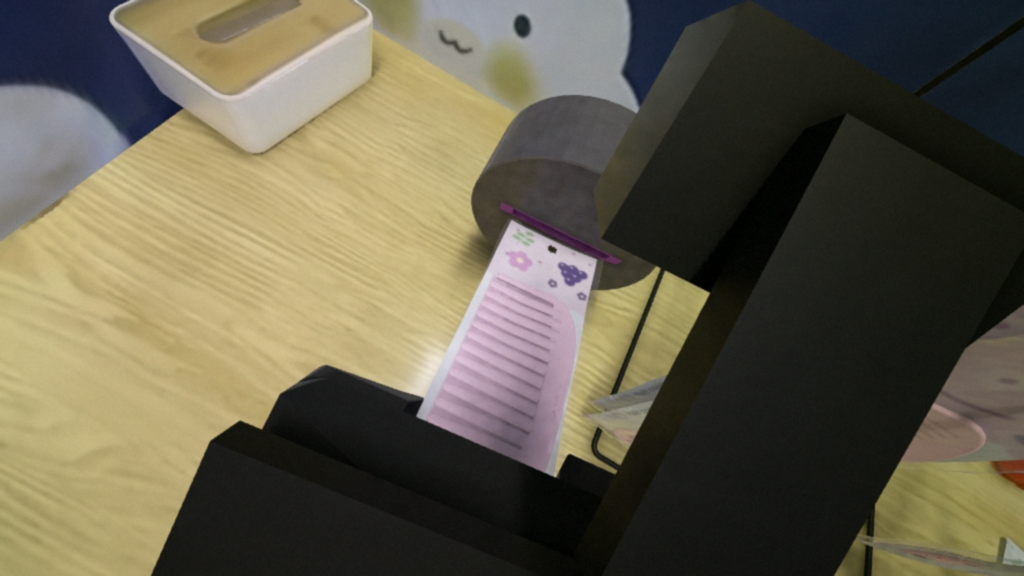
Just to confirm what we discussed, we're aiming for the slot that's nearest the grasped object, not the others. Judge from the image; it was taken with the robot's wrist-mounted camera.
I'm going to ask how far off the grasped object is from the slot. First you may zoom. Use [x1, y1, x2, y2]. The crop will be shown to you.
[310, 150, 710, 550]
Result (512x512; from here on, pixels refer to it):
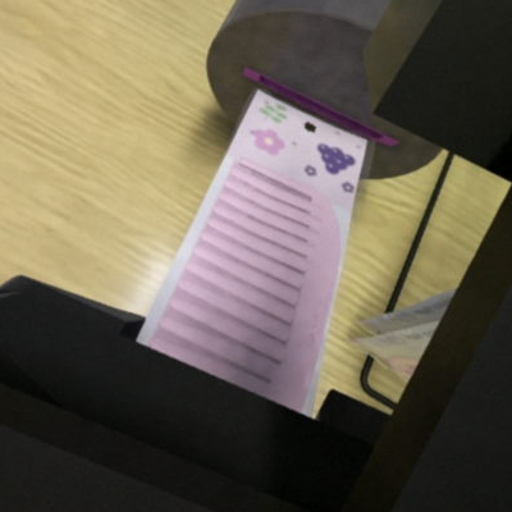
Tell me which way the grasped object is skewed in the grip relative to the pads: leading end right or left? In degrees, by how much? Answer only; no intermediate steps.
0 deg
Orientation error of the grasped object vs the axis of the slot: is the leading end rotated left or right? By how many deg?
Left, 3 deg
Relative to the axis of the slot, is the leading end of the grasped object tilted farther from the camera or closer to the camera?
Farther
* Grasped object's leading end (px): (314, 113)
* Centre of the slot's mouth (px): (320, 109)
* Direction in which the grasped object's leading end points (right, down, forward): [0.25, -0.66, 0.71]
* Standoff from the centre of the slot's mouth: 3.5 mm
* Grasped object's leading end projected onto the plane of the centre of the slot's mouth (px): (317, 108)
